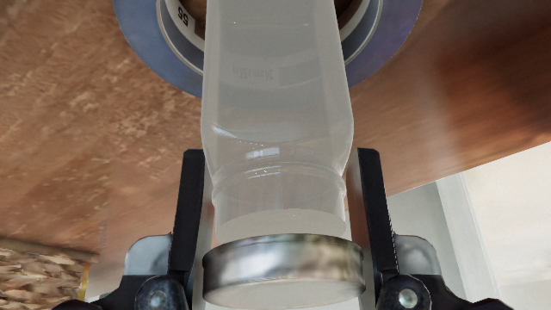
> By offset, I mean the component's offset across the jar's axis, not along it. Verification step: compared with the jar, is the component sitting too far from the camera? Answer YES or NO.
YES
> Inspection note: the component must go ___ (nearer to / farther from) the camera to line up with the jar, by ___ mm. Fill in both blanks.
Nearer to, 6.1 mm
